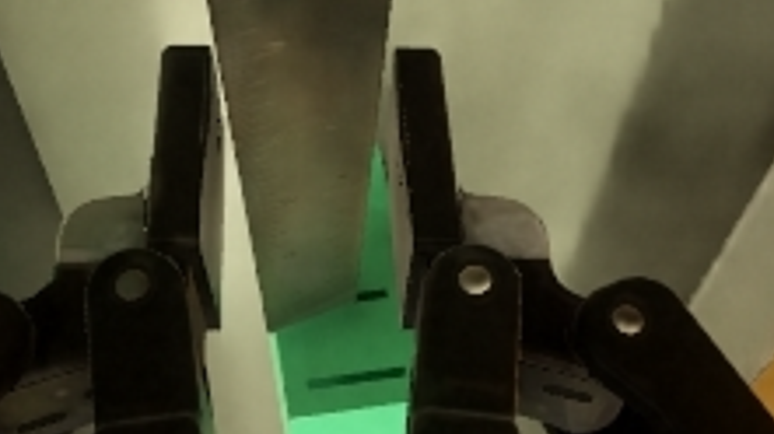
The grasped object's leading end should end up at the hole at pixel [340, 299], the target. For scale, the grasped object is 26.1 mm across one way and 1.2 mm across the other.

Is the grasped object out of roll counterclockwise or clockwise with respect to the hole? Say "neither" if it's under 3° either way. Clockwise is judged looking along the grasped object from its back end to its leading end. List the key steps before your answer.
Across its leading end, its midline runs from (267, 333) to (355, 298)
Matched to the hole, that would run from (264, 322) to (358, 308)
So it's rolled about 13° counterclockwise
So: counterclockwise

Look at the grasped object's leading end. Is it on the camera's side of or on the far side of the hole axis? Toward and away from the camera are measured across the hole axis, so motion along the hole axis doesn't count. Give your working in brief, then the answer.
Leading end at (311, 315), hole at (340, 299)
Gap along the axis ≈ 11.1 mm
Pushed straight in, it lands at (312, 337)
Its miss has a component of 38.6 px towards the camera
Scale that way ≈ 2.91 px/mm
Offset = 38.6 / 2.91 = 13.3 mm
So: camera's side

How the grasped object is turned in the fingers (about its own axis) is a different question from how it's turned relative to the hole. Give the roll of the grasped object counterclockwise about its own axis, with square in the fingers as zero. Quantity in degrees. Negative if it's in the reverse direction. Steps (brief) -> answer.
Across its leading end, its midline runs from (267, 333) to (355, 298)
Square in the fingers, that would run from (264, 316) to (359, 315)
So it's rolled about 21° counterclockwise
So: 21

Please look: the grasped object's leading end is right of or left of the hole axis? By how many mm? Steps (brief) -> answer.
Leading end at (311, 315), hole at (340, 299)
Gap along the axis ≈ 11.1 mm
Pushed straight in, it lands at (312, 337)
Its miss has a component of 28.0 px left
Scale that way ≈ 3.48 px/mm
Offset = 28.0 / 3.48 = 8.0 mm
So: left, 8.0 mm

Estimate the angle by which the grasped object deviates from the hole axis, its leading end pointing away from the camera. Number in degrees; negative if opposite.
16

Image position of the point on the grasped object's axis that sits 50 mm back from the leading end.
(310, 245)

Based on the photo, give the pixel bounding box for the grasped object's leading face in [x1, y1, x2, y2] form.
[266, 296, 356, 335]

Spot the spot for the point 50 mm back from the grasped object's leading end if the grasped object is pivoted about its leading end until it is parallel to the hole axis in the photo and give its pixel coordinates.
(309, 192)
